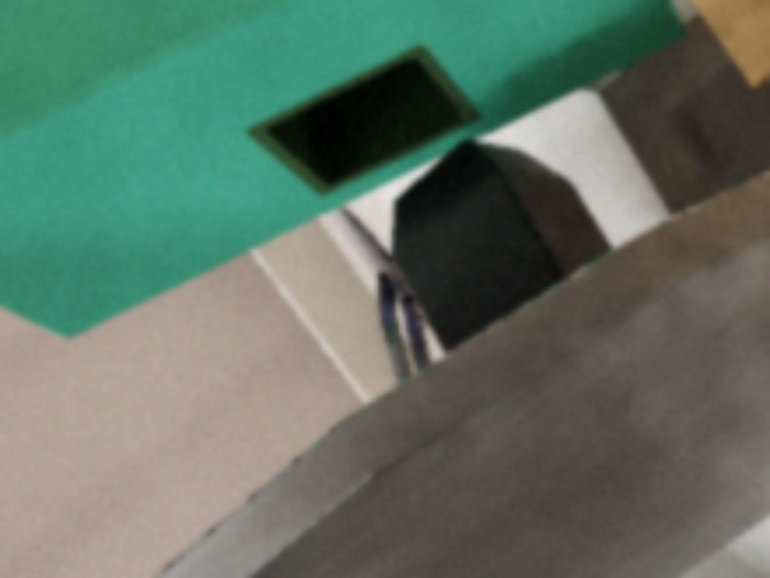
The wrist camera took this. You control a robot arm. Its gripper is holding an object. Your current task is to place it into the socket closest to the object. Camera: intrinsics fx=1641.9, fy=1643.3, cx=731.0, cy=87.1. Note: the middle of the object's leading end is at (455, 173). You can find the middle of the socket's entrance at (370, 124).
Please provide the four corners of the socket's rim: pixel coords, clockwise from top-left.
(263, 129), (414, 56), (467, 118), (329, 186)
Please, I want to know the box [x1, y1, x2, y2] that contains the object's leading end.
[379, 130, 528, 212]
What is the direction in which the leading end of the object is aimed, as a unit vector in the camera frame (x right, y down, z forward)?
[-0.53, -0.77, 0.35]
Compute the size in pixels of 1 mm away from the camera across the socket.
7.4
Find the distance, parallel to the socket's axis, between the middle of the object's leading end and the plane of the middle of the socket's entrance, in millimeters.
3.2 mm
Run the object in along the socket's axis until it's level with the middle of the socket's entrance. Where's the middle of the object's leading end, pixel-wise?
(440, 134)
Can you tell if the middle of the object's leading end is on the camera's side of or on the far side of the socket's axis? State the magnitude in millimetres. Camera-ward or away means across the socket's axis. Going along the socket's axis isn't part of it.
5.0 mm to the far side
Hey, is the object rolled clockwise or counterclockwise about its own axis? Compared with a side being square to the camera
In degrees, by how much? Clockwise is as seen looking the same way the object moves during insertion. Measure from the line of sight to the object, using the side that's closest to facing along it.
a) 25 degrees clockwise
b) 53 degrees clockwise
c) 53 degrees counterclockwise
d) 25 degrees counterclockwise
d
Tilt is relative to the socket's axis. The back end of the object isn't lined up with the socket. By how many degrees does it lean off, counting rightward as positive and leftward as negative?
+8°
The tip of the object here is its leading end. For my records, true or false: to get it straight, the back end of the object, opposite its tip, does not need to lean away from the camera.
True
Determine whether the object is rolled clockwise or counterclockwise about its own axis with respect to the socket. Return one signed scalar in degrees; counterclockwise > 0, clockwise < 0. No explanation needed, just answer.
19
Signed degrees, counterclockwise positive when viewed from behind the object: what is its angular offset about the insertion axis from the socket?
+19
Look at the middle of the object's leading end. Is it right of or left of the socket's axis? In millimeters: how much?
4.1 mm right
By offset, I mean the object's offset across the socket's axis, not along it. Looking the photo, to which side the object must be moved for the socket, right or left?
Left
